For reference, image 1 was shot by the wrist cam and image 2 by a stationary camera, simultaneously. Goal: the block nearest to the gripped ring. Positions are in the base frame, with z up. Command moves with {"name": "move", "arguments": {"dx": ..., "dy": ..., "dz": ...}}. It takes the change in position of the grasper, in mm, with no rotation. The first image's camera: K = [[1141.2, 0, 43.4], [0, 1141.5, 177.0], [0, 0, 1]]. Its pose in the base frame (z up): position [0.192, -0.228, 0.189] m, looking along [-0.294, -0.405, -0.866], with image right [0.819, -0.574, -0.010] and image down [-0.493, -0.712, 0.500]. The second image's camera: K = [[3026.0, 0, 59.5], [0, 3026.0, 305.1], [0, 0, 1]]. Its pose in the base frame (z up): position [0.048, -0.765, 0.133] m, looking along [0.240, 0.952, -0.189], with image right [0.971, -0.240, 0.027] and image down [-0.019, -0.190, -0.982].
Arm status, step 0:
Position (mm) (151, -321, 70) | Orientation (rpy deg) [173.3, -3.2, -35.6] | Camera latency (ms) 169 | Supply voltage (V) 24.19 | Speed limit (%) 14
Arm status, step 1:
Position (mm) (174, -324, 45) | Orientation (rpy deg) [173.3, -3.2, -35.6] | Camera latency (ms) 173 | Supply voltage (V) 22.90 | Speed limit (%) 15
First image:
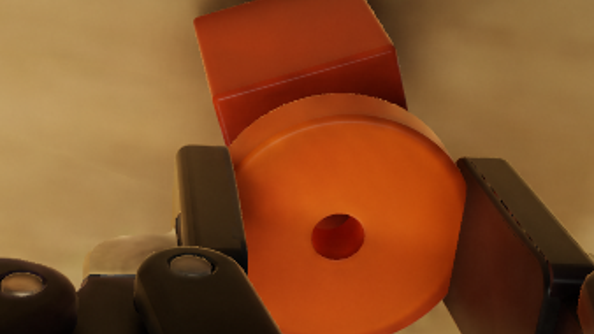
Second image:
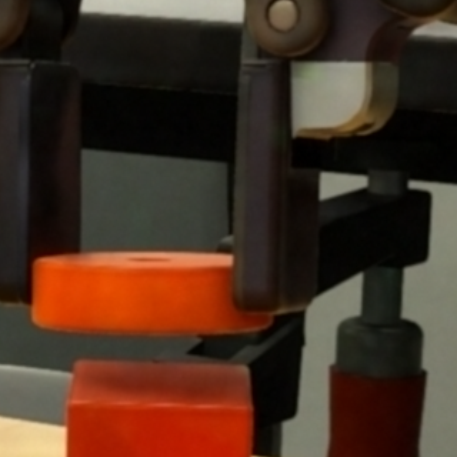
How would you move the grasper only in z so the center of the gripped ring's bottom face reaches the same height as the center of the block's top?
{"name": "move", "arguments": {"dx": 0, "dy": 0, "dz": -9}}
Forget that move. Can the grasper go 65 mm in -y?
{"name": "move", "arguments": {"dx": 0, "dy": -65, "dz": 0}}
